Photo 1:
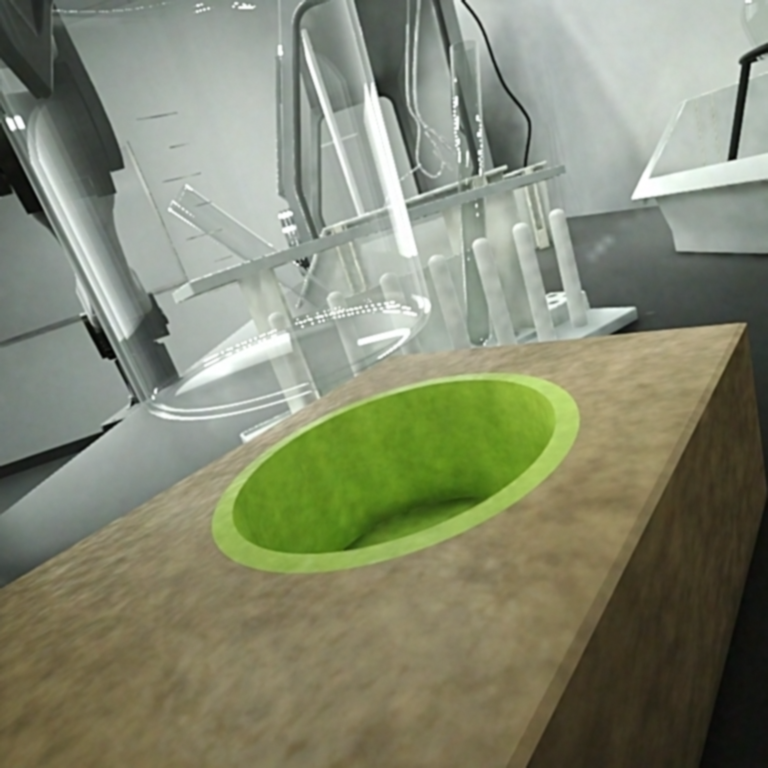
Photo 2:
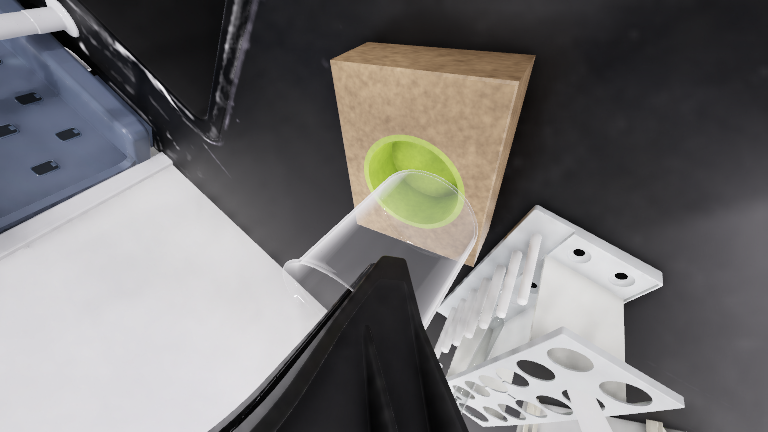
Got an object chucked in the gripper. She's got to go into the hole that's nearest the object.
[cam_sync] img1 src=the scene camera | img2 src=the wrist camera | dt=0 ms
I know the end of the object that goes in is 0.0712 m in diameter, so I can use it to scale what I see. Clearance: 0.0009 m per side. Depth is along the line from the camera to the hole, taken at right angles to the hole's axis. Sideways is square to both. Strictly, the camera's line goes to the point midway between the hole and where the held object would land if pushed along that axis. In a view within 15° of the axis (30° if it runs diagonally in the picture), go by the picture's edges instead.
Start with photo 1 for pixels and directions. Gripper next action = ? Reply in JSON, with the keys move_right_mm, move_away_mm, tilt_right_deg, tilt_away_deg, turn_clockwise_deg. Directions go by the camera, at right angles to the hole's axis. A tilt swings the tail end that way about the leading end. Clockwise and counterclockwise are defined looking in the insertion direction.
{"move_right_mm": 13.5, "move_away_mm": -18.7, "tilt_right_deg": -1, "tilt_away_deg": 4, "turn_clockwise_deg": 0}
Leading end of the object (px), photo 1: (293, 355)
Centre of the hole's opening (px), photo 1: (388, 445)
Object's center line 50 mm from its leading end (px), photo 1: (214, 139)
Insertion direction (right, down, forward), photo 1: [0.31, 0.91, 0.27]
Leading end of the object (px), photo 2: (426, 215)
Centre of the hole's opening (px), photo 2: (410, 186)
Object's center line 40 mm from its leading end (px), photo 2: (394, 254)
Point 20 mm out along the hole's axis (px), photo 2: (398, 201)
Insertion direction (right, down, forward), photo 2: [0.49, -0.61, 0.62]
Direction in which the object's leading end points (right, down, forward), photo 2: [0.55, -0.58, 0.60]
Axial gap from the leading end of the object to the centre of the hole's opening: 23.5 mm
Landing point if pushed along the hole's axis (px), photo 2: (439, 195)
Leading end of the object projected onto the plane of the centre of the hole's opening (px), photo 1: (326, 439)
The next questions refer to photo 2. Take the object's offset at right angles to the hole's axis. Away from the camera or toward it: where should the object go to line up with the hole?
Away from it
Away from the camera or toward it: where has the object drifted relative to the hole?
Toward it
